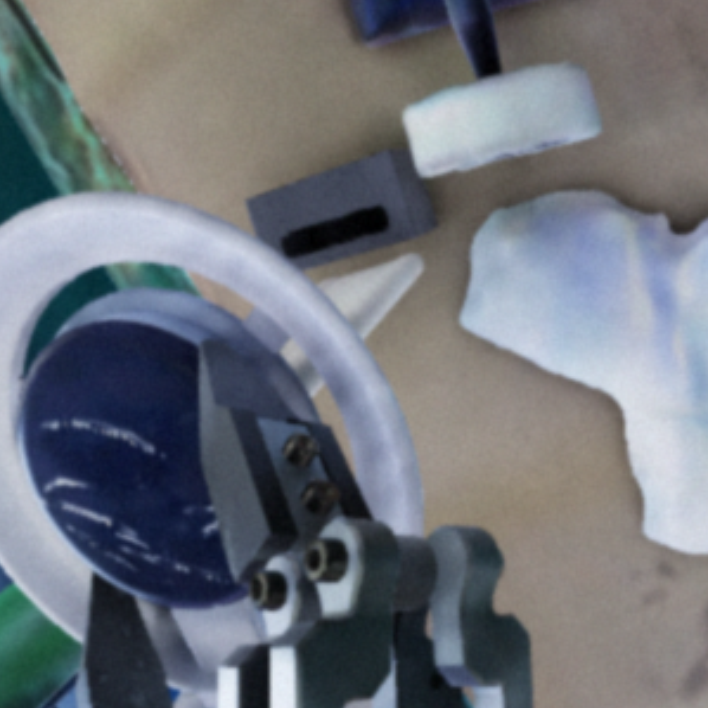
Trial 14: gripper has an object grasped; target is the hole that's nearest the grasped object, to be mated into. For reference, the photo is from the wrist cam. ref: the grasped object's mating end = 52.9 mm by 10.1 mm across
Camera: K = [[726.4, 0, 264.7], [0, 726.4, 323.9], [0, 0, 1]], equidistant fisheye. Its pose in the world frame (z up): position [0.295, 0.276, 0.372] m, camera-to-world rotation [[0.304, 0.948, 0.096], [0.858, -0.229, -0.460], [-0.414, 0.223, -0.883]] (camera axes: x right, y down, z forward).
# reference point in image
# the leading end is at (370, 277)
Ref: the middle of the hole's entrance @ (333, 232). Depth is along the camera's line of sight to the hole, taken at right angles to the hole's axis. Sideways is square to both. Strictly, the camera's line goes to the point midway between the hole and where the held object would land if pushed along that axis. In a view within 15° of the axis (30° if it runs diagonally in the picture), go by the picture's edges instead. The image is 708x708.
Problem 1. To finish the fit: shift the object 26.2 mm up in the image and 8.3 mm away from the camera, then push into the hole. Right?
No. Swing the object's back end 4.2 degrees up in the image, pivoting on its leading end. Then make that move, and guide it straight in.

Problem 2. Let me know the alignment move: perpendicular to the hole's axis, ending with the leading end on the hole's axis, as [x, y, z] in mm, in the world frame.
[-25.0, -11.4, 0.0]

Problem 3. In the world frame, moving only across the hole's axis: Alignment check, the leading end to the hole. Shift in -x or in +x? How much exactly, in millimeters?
25.0 mm -x

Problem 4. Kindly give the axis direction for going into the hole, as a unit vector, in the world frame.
[0.00, 0.00, -1.00]

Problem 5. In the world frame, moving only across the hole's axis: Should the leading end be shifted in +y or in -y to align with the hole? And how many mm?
11.4 mm -y

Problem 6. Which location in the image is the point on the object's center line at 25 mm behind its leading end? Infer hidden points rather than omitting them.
(355, 290)

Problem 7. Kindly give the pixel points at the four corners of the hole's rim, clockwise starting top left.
(278, 235), (383, 202), (391, 228), (286, 260)

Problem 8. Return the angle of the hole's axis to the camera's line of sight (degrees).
20.2

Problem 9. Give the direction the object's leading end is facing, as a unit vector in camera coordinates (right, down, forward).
[0.39, -0.29, 0.87]

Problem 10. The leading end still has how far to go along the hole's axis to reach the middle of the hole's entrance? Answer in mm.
Unclear from this far: roughly 0 to 18 mm. A closer look would settle it.

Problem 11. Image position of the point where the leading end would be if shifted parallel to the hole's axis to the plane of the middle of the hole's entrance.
(371, 276)

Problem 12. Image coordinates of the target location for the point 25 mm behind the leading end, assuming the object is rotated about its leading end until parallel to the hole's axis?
(354, 286)
